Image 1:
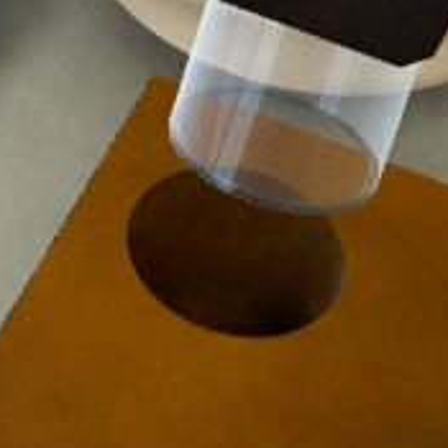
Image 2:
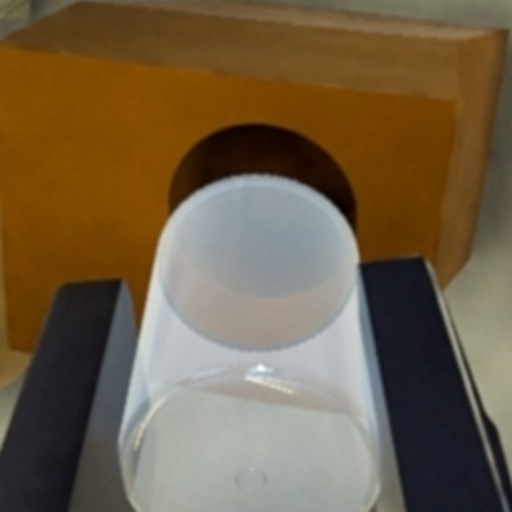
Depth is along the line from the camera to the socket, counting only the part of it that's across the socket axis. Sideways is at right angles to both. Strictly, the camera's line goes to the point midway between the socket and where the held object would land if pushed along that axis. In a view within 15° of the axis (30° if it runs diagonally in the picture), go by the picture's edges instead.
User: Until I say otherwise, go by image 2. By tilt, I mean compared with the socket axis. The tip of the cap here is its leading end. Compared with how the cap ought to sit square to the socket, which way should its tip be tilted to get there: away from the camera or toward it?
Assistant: Toward it
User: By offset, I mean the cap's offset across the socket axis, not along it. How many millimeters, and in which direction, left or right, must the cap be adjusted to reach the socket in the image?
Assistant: 2 mm, left
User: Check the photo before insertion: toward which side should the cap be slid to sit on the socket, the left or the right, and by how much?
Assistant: The left, 2 mm
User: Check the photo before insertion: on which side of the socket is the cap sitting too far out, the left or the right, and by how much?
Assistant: The right, 2 mm
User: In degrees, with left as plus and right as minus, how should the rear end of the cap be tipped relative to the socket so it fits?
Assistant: +10°
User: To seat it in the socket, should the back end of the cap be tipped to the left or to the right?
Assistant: left
